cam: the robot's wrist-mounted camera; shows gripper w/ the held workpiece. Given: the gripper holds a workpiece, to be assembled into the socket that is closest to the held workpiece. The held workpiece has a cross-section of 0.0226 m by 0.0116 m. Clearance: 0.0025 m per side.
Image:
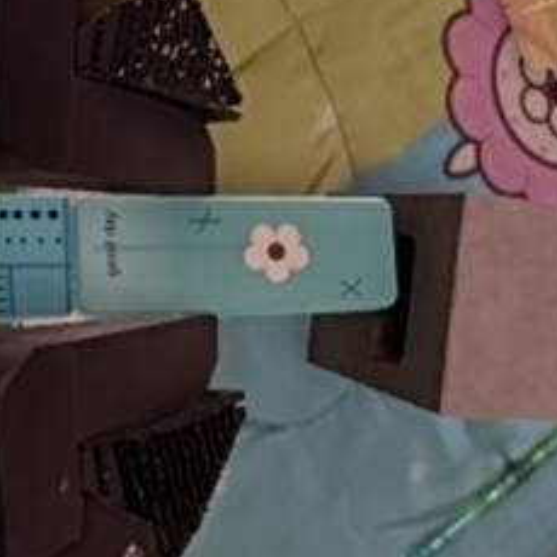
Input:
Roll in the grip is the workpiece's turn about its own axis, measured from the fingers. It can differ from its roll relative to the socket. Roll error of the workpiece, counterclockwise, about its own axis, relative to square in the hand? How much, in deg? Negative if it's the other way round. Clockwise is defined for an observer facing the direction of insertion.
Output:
8
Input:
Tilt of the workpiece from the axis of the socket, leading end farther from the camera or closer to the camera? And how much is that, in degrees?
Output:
closer, 1°
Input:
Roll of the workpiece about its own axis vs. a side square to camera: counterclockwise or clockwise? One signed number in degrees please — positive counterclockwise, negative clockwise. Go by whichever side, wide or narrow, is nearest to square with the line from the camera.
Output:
7
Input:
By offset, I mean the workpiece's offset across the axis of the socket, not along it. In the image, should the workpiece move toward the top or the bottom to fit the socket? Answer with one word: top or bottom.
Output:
bottom
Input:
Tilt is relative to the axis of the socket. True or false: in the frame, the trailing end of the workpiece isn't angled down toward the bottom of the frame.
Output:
False
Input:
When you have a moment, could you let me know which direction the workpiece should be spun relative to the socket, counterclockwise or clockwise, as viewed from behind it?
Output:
Clockwise
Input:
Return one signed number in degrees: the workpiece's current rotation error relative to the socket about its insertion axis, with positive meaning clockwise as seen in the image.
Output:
-10
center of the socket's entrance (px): [392, 299]
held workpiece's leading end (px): [387, 253]
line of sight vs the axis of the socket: 65°
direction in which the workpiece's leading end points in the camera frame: [0.85, 0.00, 0.53]
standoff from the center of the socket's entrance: 3.5 mm
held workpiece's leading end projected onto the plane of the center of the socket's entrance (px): [402, 255]
